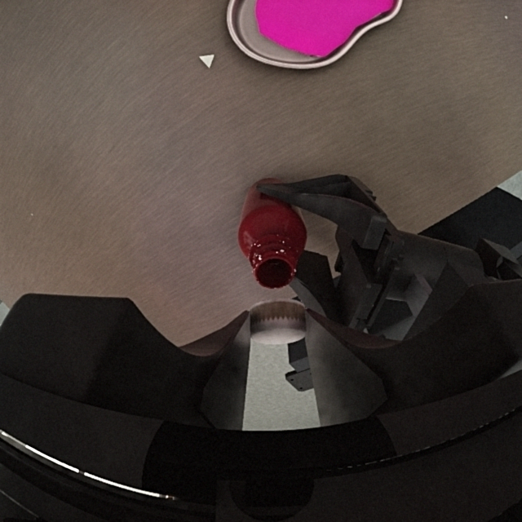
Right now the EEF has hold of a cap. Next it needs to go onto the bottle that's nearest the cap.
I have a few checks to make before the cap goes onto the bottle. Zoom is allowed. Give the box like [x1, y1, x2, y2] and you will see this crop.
[210, 240, 330, 360]
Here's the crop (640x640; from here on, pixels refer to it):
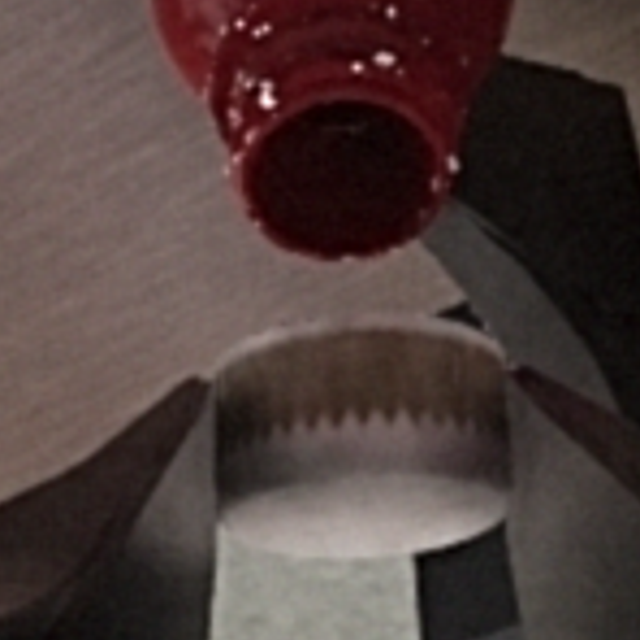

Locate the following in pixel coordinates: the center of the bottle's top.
(345, 180)

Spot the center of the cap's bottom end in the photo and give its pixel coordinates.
(358, 376)

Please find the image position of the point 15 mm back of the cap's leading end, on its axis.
(366, 518)

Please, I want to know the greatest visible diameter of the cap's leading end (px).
300 px

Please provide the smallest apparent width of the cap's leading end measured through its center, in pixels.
117 px

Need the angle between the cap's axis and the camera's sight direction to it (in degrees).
67°

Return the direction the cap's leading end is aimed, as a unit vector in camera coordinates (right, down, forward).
[-0.03, -0.83, 0.56]

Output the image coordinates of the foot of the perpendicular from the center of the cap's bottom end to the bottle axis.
(353, 337)

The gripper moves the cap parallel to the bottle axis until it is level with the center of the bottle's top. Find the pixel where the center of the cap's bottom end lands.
(349, 217)

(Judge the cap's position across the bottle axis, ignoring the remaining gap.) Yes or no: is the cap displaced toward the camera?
No

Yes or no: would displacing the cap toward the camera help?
Yes

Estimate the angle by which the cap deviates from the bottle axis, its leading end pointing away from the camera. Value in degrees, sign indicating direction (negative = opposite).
-24

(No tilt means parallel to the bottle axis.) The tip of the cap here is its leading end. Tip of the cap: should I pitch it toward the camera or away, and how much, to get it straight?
Away, 24°

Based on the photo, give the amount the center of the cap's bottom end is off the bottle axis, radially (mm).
5.2 mm
